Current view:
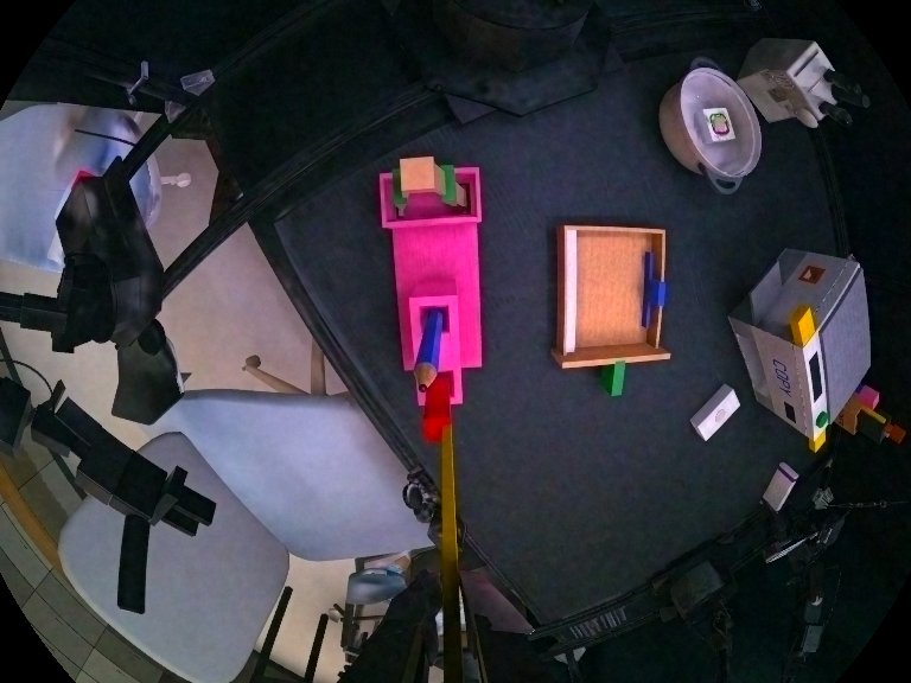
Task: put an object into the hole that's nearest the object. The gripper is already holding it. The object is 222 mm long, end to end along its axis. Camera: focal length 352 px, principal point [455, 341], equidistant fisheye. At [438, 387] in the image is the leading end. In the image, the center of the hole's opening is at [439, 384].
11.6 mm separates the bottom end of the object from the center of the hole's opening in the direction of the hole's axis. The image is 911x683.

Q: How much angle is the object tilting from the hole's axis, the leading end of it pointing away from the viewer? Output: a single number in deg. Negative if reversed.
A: 1
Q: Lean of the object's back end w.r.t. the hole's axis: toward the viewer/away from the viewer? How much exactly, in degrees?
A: 1° toward
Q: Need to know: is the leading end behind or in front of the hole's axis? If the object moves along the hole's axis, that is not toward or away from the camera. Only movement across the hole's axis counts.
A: in front
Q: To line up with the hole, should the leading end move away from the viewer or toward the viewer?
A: away
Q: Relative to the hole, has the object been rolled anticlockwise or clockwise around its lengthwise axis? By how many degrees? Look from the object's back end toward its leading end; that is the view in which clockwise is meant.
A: 1° anticlockwise
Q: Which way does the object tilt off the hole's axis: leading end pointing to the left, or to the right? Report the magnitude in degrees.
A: 1° left
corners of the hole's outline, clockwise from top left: [423, 372], [452, 370], [454, 397], [425, 398]
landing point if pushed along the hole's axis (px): [439, 380]
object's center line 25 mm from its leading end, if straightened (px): [437, 403]
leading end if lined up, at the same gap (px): [438, 391]
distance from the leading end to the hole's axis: 3.3 mm
